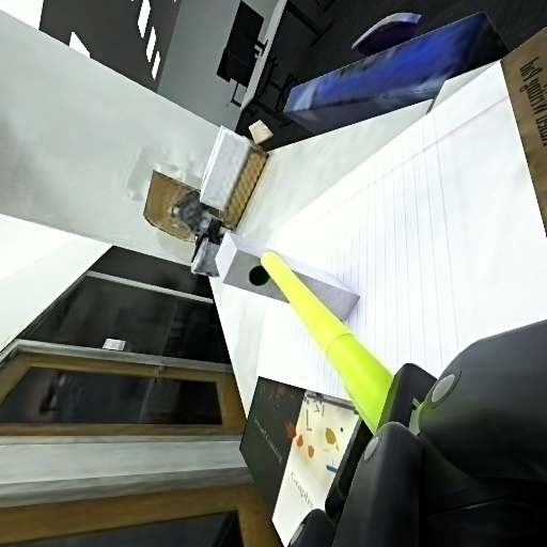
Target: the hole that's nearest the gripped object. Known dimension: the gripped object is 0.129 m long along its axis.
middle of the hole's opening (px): x=259, y=275
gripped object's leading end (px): x=268, y=258
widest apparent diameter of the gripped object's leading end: 17 px
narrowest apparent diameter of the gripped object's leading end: 14 px
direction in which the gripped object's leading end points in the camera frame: [-0.37, -0.48, 0.79]
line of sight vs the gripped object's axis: 34°
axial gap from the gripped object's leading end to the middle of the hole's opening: 0.7 cm
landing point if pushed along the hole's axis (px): x=265, y=254

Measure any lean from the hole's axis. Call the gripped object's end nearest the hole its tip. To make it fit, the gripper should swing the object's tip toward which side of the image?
Right

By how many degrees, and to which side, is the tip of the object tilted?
4° to the left

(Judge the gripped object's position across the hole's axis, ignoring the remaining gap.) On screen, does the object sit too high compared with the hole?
Yes

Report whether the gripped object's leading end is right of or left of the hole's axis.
right

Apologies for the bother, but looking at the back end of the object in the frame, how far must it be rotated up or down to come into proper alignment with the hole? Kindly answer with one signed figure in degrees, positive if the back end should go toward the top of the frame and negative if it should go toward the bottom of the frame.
+7°

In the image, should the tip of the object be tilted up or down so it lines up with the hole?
down
